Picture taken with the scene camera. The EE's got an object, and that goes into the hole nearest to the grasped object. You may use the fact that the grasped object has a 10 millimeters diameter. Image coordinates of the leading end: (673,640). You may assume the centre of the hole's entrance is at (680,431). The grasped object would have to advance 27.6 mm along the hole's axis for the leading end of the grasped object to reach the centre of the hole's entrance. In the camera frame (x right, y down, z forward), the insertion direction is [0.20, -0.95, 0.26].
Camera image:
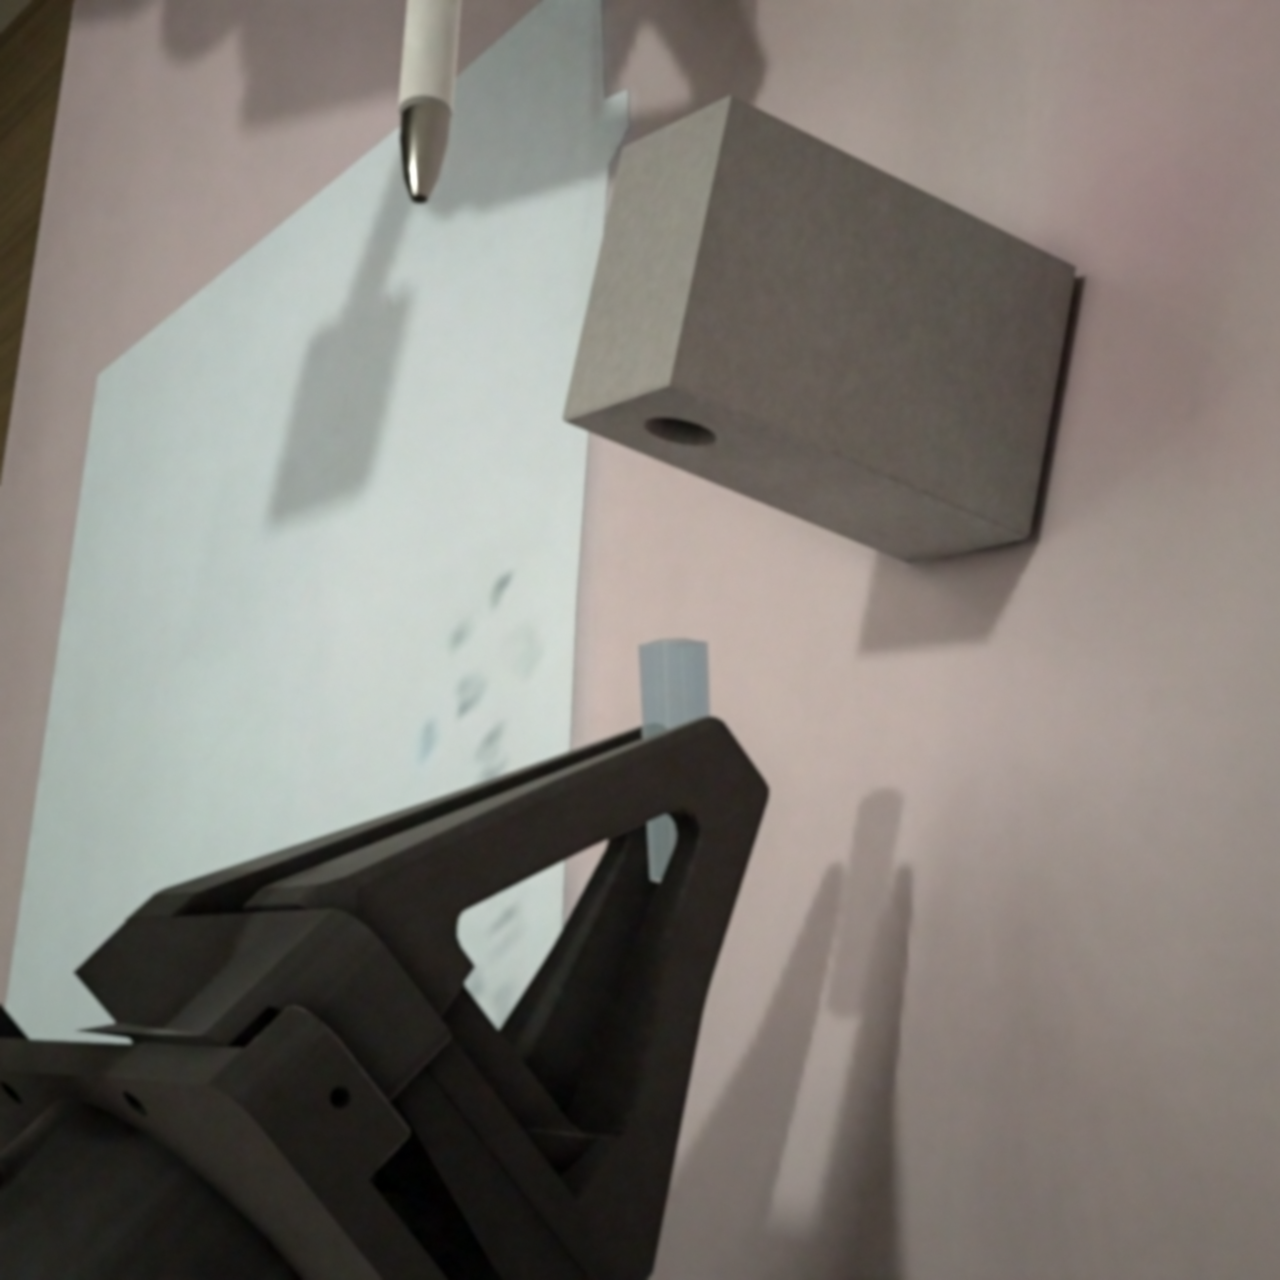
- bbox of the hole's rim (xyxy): [642, 416, 717, 446]
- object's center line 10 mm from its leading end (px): (676,711)
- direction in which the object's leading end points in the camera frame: [-0.04, -0.99, 0.09]
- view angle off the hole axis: 71°
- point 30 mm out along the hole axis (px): (637,632)
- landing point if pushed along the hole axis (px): (710,458)
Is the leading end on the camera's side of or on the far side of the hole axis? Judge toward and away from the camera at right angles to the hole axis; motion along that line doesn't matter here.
far side
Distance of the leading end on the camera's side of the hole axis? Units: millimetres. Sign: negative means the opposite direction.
-9
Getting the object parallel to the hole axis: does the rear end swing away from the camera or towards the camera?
towards
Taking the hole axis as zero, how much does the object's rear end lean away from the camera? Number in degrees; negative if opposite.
9
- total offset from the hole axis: 10 mm
